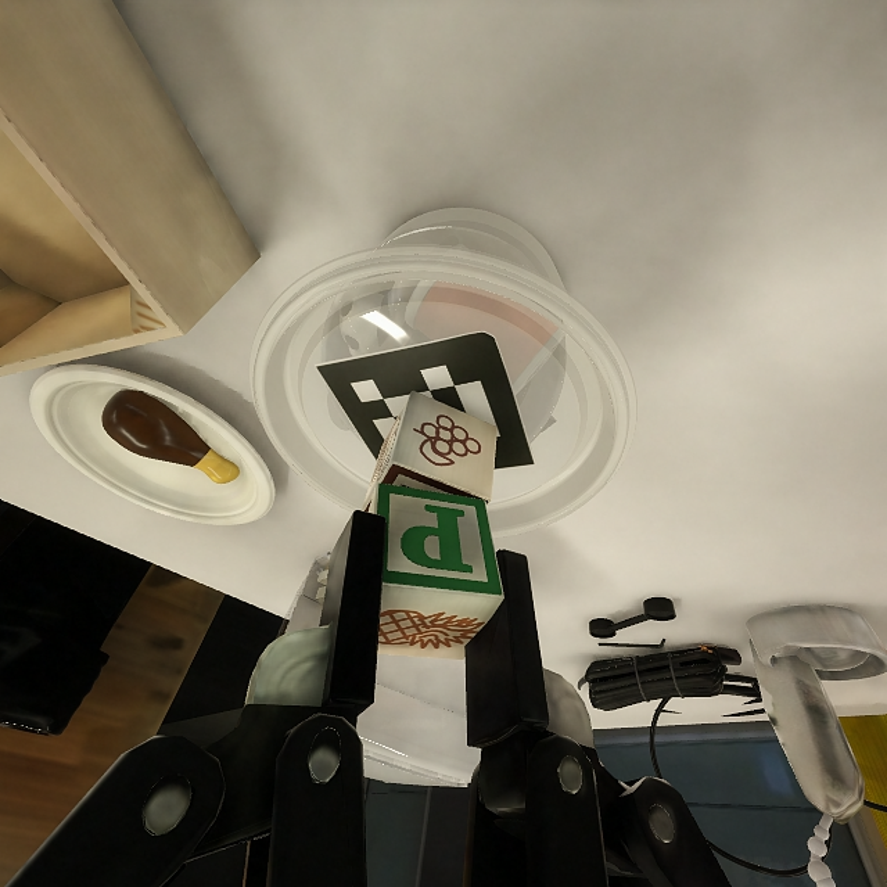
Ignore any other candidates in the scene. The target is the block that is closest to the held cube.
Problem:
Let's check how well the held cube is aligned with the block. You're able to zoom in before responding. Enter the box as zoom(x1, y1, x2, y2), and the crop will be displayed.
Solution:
zoom(280, 400, 590, 710)
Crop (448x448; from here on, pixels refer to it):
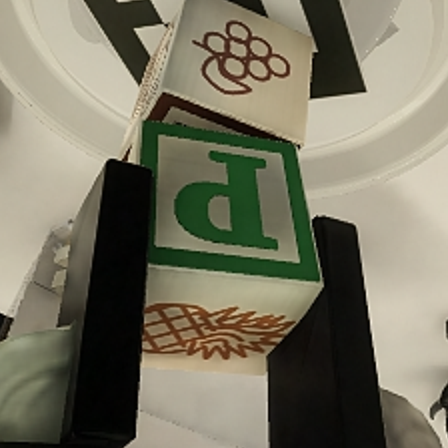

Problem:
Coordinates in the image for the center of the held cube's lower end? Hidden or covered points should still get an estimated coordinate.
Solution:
(200, 182)

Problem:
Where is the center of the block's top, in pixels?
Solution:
(205, 157)

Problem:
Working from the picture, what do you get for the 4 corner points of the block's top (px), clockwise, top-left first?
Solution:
(159, 88), (307, 146), (241, 212), (113, 166)

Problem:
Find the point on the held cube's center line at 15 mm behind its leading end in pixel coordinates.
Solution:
(202, 249)

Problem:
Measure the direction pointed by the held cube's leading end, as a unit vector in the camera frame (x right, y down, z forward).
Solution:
[-0.07, -0.63, 0.77]

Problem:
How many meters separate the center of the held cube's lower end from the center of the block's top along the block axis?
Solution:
0.006 m

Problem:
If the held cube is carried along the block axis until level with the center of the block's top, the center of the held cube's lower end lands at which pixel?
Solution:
(205, 158)

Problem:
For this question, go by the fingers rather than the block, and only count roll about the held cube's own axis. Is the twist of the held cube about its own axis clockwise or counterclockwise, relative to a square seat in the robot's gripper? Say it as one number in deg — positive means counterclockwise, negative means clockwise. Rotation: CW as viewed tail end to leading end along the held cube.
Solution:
9

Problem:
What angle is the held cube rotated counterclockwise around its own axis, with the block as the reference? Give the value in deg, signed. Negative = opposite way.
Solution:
8

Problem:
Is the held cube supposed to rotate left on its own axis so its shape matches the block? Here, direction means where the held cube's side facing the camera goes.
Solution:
no

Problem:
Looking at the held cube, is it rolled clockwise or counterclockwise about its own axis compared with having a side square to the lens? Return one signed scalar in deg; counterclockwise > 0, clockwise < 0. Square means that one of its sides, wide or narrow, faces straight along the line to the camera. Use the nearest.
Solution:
-16

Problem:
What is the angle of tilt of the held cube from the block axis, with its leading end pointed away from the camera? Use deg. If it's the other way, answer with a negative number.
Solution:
10

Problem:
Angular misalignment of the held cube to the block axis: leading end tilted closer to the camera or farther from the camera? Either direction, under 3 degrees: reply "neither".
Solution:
farther

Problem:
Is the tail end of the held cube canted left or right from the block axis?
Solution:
right

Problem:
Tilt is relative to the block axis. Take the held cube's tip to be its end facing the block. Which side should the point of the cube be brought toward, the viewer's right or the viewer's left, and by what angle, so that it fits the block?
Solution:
The viewer's right, 11°
